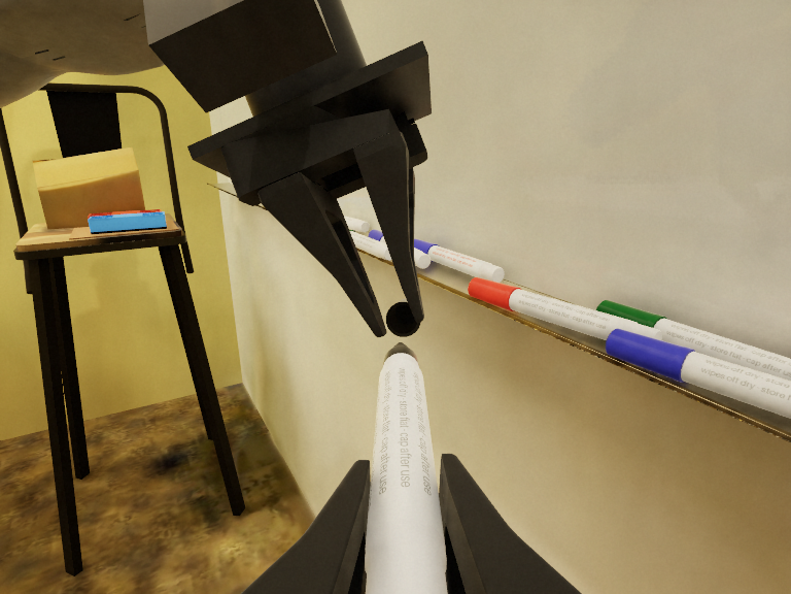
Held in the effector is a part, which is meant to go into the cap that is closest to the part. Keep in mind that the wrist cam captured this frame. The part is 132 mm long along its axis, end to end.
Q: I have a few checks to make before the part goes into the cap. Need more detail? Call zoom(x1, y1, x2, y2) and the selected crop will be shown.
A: zoom(360, 280, 470, 390)
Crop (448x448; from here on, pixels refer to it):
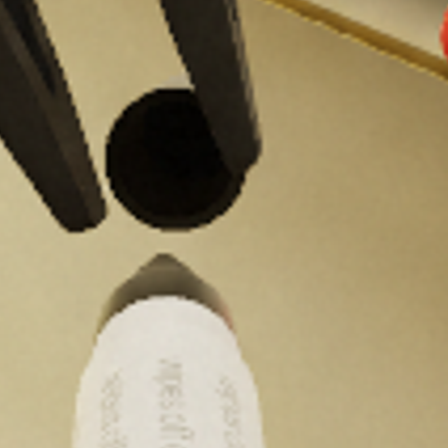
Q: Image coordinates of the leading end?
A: (163, 263)
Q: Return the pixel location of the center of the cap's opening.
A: (176, 159)
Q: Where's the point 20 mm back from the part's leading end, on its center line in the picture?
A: (165, 338)
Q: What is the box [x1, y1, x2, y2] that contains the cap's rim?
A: [117, 101, 234, 218]
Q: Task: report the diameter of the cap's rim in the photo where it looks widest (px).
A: 118
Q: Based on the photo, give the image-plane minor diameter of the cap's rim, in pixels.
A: 115
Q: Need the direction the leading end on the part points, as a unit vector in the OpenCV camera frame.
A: [0.00, -0.26, 0.97]
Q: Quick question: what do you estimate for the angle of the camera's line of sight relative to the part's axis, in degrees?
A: 20
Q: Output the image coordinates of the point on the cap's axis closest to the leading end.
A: (155, 197)
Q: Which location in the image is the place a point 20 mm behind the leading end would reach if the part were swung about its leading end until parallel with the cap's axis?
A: (149, 298)
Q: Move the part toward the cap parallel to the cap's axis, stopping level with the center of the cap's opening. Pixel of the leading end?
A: (183, 216)
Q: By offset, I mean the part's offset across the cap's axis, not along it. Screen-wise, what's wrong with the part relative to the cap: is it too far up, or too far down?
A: It's too far down on the screen.
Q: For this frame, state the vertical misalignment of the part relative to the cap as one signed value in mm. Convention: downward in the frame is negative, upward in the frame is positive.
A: -7 mm
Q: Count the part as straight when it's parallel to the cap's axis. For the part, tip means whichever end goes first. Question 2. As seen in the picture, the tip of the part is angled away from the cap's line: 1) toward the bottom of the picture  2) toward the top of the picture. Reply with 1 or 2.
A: 2
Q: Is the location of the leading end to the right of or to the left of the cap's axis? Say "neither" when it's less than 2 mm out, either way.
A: neither
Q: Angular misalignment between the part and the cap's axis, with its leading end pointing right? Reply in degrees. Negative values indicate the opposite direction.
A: -4
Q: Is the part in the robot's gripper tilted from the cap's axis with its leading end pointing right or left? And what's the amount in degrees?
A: 4° left
